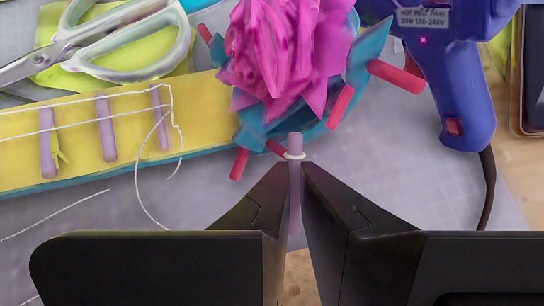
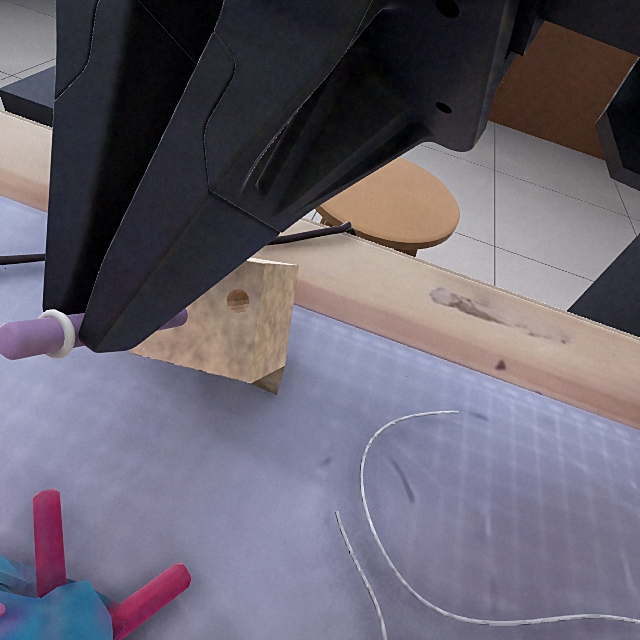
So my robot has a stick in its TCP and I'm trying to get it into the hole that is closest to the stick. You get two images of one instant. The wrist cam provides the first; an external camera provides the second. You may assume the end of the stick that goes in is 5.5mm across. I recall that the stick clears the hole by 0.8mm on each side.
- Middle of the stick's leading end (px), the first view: x=292, y=233
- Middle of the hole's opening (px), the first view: x=291, y=289
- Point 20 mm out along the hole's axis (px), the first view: x=292, y=249
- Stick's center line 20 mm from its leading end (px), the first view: x=293, y=185
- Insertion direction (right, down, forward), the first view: [0.01, 0.95, 0.32]
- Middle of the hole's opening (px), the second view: x=237, y=301
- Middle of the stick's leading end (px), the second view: x=179, y=313
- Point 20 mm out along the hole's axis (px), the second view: x=198, y=306
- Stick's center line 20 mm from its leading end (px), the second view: x=112, y=324
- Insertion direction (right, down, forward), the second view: [0.30, -0.10, 0.95]
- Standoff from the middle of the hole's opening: 26.2 mm
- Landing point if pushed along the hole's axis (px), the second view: x=234, y=306
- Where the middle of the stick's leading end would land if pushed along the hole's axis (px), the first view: x=291, y=286
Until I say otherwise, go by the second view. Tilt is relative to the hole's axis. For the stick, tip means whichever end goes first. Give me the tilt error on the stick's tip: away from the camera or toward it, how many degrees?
Toward the camera, 2°
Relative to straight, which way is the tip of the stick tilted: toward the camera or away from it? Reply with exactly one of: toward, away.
toward
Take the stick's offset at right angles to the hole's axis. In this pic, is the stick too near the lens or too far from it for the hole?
Too far
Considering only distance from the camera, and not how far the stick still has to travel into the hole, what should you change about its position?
Move it closer to the camera
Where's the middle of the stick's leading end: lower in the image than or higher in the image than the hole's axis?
Lower
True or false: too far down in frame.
True
